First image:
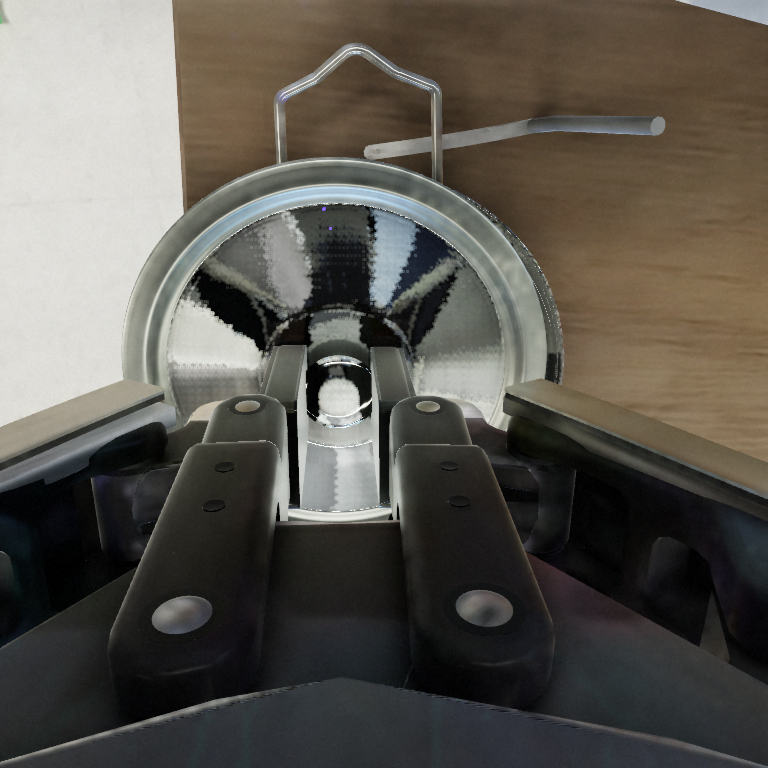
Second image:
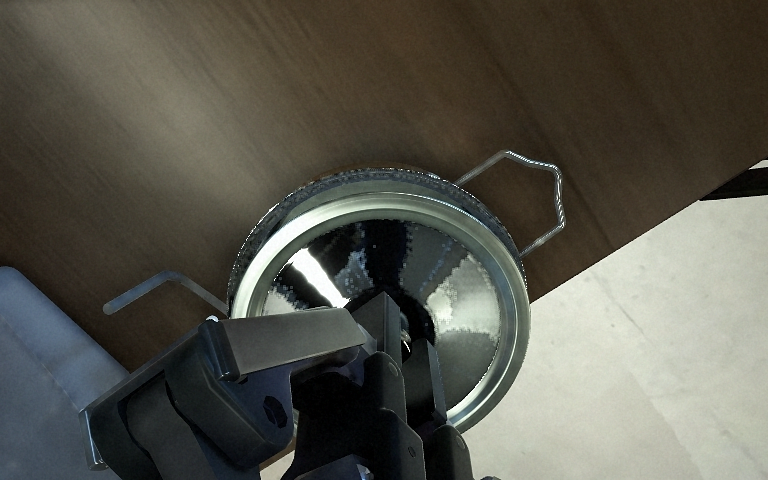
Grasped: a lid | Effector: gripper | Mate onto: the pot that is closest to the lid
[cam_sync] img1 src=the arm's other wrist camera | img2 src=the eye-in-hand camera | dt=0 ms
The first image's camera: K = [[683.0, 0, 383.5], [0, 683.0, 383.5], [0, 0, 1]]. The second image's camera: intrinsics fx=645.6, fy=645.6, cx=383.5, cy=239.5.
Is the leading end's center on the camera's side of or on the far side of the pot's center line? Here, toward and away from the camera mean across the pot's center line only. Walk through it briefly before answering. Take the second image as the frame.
The second image: leading end at (382, 331), pot at (379, 313)
The first image: leading end at (338, 372), pot at (361, 383)
Let g be the gap along the axis, d the offset away from the second image's camera, and s the offset to the right in the second image
s ≈ 0.4 mm
In the second image it looks 6.0 mm out along the axis: 0.48 g + 0.88 d = 6.0
In the first image it looks -2.9 mm out along the axis: 0.41 g - 0.56 d + 0.72 s = -2.9
Solving: g = 0.9 mm, d = 6.3 mm
Final answer: Far side
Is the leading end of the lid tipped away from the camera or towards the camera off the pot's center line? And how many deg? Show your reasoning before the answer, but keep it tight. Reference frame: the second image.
Leading end at (382, 331)
10 mm back along its center line: (384, 347)
If it were straight, that would be at (383, 347)
The difference has a component of 0.2 px towards the camera
At about 2.72 px/mm, that's 0.2 / 2.72 = 0.1 mm
Its back end leans asin(0.1 / 10) = 1° that way, so its leading end points away from the camera
Final answer: Away, 1 degree
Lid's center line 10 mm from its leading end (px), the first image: (338, 391)
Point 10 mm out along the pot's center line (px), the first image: (363, 401)
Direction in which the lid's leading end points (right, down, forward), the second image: [-0.07, -0.37, 0.93]
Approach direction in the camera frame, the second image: [-0.05, -0.37, 0.93]
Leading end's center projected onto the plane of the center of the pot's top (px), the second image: (381, 330)
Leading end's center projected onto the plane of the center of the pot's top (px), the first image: (338, 371)
